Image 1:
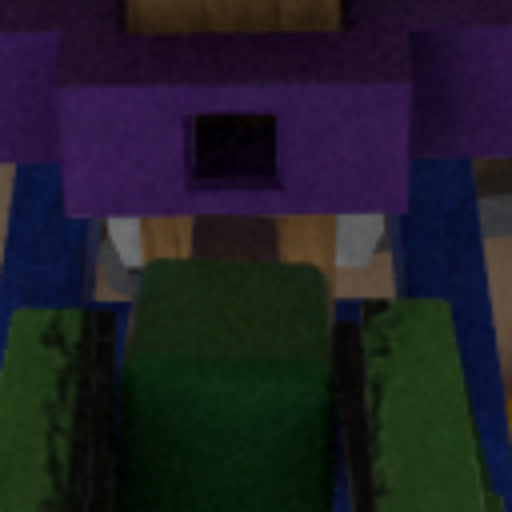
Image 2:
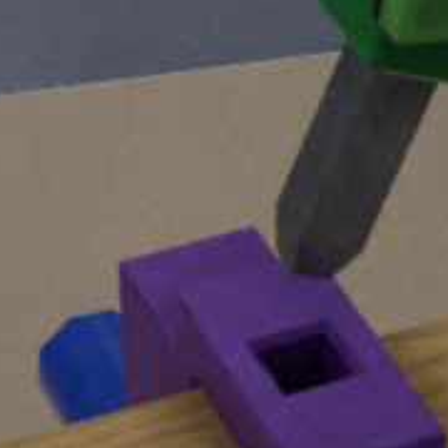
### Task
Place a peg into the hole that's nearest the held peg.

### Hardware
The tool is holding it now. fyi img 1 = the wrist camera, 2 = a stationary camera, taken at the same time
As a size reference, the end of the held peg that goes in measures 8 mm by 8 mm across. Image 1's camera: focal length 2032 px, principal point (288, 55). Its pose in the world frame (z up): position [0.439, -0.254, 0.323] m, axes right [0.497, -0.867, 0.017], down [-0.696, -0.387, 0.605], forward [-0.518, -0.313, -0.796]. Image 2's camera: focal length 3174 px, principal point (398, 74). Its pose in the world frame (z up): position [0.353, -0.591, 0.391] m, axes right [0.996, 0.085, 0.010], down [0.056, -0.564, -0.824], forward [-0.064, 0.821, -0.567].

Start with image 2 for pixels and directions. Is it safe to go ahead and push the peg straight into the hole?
No. Swing the peg's rear end 22 deg left and 10 deg to the near side, pivoting on its leading end. Twist it 3 deg counterclockwise, as seen from its rear end. Then slide it straight in.

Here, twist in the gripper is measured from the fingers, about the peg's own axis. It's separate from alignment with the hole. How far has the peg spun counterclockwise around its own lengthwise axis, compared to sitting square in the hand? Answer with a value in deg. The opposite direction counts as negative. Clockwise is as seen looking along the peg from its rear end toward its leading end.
-2
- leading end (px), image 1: (234, 239)
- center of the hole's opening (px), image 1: (235, 151)
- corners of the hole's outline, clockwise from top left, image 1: (188, 117), (280, 116), (280, 185), (190, 186)
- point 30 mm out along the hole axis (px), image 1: (234, 362)
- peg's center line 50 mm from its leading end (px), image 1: (227, 454)
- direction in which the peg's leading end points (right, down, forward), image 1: [-0.01, -0.23, 0.97]
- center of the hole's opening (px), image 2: (305, 357)
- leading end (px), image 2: (302, 266)
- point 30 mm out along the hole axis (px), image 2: (303, 139)
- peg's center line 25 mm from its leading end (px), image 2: (387, 72)
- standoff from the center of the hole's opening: 0.0130 m
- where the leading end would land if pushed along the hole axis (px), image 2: (303, 357)
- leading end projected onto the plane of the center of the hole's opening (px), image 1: (234, 153)
